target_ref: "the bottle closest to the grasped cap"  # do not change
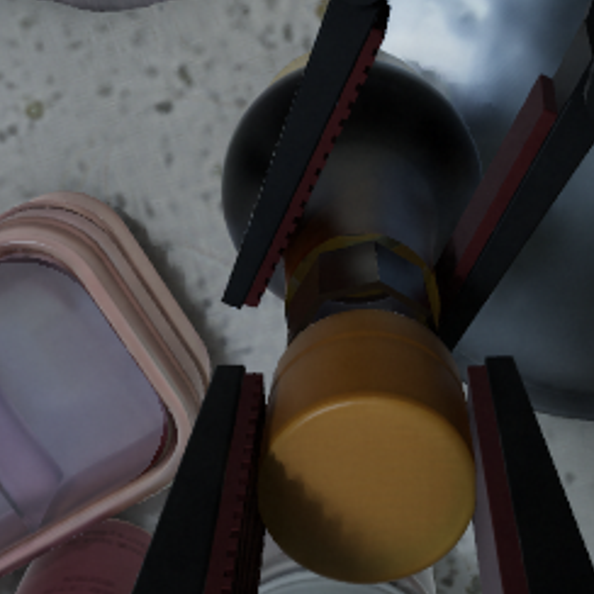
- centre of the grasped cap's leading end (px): (367, 394)
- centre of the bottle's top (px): (366, 357)
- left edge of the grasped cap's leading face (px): (271, 400)
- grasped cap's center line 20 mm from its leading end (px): (367, 454)
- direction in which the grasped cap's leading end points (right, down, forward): [-0.05, -0.41, 0.91]
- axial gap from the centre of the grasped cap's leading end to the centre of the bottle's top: 7.4 mm
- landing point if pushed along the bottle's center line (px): (366, 379)
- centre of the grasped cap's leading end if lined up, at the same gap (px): (367, 372)
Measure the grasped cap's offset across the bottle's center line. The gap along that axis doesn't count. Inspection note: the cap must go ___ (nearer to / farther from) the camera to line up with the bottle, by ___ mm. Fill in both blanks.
Nearer to, 4.1 mm
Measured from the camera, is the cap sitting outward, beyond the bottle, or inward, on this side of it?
Outward
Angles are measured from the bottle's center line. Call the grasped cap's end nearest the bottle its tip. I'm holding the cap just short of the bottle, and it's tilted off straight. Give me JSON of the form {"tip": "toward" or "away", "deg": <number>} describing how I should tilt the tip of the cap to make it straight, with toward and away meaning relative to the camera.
{"tip": "away", "deg": 6}
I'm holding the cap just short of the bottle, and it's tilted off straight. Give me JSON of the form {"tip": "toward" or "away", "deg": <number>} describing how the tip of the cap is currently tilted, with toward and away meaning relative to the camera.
{"tip": "toward", "deg": 6}
